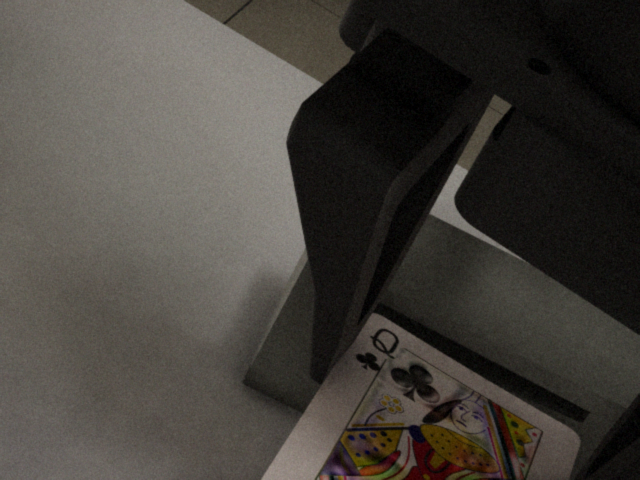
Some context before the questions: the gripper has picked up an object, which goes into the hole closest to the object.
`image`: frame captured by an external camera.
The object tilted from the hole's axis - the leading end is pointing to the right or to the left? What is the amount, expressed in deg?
right, 8°
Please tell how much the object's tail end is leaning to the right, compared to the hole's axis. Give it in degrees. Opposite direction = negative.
-8
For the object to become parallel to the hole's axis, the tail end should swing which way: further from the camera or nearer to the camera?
further
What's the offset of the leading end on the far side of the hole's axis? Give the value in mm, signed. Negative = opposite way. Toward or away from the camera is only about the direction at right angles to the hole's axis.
-5.1
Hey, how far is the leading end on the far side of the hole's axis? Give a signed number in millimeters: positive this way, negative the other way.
-5.1
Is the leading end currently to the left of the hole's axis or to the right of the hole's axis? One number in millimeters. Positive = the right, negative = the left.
1.6
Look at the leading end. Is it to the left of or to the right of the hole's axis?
right
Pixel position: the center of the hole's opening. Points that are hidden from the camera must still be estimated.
(470, 362)
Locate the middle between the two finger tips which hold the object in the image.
(440, 442)
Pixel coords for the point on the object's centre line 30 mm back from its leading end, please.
(440, 446)
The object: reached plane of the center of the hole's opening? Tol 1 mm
no
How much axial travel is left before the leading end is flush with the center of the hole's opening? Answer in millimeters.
10.8 mm
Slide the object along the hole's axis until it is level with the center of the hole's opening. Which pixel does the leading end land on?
(480, 345)
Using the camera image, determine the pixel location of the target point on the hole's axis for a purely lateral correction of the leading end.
(464, 389)
